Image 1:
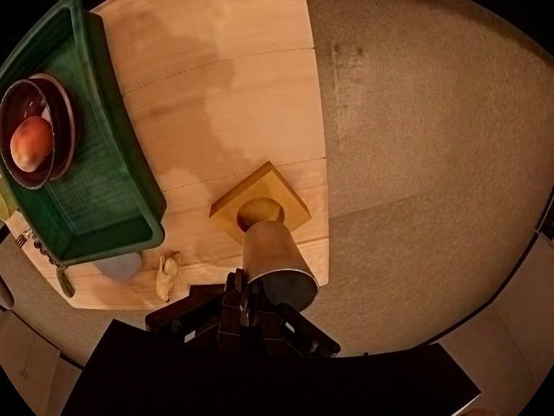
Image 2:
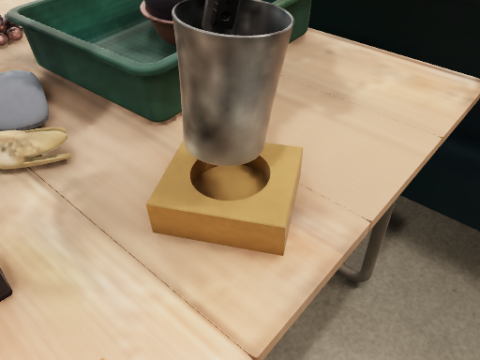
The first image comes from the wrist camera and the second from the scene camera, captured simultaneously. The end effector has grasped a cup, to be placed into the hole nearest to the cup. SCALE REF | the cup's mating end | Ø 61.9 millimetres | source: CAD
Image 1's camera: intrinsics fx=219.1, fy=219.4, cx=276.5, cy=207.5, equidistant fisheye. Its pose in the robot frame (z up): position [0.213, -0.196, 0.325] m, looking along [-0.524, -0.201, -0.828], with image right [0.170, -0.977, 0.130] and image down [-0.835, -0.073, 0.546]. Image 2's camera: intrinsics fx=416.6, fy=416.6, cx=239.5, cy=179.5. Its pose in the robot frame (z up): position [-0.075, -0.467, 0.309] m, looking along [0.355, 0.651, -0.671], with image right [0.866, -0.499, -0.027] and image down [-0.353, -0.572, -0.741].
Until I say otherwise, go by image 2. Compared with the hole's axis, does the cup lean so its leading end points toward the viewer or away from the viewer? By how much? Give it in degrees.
Toward, 2 degrees
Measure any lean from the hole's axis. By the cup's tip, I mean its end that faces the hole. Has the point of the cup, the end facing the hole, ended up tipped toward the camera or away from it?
Toward the camera
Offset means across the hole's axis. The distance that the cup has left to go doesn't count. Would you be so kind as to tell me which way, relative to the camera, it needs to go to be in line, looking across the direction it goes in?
Away from the camera
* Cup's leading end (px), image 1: (267, 240)
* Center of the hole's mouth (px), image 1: (260, 218)
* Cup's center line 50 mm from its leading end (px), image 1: (272, 266)
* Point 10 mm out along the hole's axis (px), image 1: (261, 222)
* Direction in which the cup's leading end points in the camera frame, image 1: [-0.16, -0.45, 0.88]
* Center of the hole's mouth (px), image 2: (230, 172)
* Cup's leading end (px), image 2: (224, 143)
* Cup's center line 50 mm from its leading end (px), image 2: (227, 82)
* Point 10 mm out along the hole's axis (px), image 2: (229, 163)
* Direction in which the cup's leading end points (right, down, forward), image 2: [-0.08, 0.77, 0.63]
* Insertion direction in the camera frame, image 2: [0.03, 0.74, 0.67]
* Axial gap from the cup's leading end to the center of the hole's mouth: 36.9 mm
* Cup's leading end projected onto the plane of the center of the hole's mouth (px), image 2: (226, 179)
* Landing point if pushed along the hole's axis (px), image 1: (264, 222)
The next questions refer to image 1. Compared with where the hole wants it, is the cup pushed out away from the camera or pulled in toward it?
Pushed out
